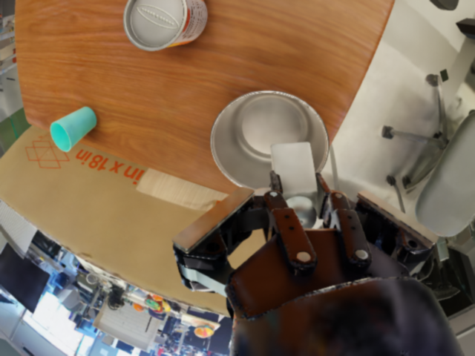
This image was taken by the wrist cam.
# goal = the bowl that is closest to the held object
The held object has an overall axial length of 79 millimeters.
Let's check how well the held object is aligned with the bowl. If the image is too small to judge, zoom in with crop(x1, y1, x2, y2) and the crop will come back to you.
crop(120, 0, 400, 280)
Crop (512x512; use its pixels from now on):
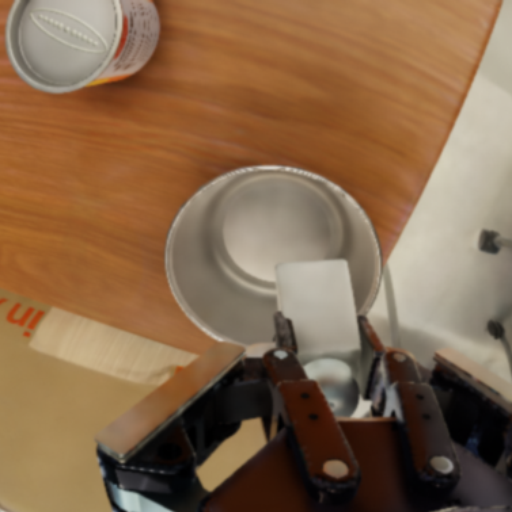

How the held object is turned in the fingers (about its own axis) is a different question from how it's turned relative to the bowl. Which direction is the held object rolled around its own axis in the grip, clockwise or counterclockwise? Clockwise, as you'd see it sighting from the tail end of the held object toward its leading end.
Counterclockwise

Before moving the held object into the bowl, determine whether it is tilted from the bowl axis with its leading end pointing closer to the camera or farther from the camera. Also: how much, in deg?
Closer, 5.7°

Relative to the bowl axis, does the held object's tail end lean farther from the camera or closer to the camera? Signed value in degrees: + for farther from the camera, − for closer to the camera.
+5.7
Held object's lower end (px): (311, 288)
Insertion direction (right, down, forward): [0.19, -0.61, 0.77]
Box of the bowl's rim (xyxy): [168, 170, 377, 354]

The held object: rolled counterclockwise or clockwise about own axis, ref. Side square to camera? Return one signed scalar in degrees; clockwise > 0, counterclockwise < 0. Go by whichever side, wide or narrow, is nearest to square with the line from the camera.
+7.1
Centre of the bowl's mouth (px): (271, 274)
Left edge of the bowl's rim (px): (168, 269)
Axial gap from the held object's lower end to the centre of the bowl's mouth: 11.5 mm
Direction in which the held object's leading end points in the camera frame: [0.08, -0.69, 0.72]
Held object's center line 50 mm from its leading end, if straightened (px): (312, 354)
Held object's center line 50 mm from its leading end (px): (322, 363)
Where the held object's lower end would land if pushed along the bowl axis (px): (310, 277)
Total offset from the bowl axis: 21.1 mm
